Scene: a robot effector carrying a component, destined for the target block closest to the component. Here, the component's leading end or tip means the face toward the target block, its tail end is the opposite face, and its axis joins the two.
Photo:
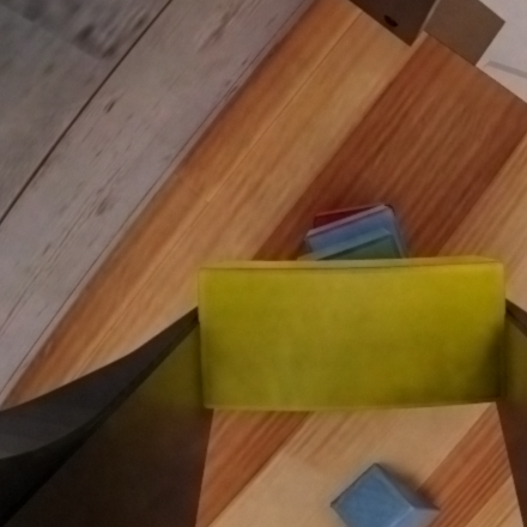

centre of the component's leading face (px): x=352, y=319
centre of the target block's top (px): x=360, y=301
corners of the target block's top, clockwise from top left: x=291, y=269, x=392, y=233, x=428, y=330, x=328, y=366
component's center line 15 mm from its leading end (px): x=352, y=330

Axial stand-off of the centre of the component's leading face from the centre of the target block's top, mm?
Unclear when looking along the axis: about 13 to 32 mm. A side view would help.
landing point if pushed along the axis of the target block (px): x=350, y=303
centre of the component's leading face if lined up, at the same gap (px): x=364, y=317

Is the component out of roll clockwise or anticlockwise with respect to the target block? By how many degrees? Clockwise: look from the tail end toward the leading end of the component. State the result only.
clockwise, 18.6°

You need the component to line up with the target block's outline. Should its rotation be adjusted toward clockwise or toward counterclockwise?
It should be adjusted toward counterclockwise.

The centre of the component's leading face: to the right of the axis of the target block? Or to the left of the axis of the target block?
left

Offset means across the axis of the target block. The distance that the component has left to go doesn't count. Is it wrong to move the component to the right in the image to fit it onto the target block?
No

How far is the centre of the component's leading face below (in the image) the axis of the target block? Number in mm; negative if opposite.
0

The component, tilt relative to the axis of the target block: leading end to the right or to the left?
right

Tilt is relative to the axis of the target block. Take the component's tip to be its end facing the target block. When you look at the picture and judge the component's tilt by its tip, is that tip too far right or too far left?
The tip is too far right.

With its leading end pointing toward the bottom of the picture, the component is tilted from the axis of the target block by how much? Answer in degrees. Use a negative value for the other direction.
3.6
